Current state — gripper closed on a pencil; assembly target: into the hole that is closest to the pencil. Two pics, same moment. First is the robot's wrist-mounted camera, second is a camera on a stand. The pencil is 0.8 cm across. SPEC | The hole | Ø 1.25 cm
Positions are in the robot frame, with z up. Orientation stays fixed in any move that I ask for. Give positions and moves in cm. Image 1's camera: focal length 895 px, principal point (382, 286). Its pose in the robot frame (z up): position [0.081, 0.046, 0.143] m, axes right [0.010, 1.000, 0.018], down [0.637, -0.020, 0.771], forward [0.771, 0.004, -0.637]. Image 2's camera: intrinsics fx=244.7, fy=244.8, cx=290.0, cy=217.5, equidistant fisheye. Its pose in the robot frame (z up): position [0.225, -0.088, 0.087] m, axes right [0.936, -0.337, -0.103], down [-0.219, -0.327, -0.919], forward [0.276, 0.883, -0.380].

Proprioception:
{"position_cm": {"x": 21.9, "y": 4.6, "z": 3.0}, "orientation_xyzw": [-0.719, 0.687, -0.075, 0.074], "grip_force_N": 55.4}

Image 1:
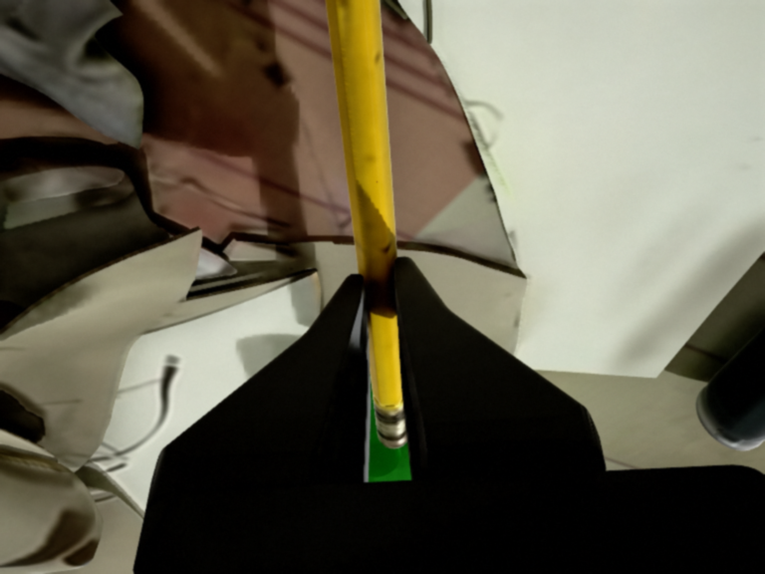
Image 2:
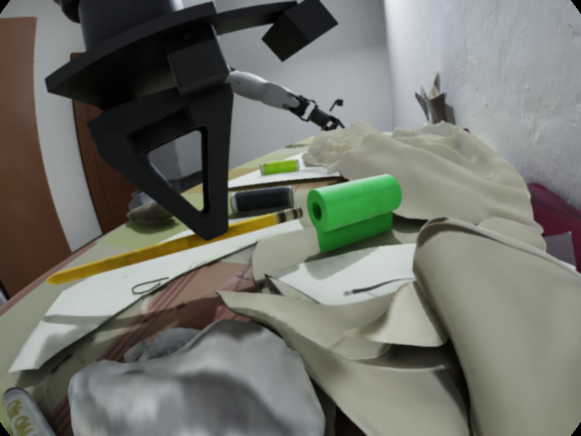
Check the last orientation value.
[-0.719, 0.687, -0.075, 0.074]
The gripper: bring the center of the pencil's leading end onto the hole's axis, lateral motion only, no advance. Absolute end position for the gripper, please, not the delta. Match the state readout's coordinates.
{"x": 21.9, "y": 4.1, "z": 3.0}
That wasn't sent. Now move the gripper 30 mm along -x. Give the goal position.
{"x": 18.9, "y": 4.6, "z": 3.0}
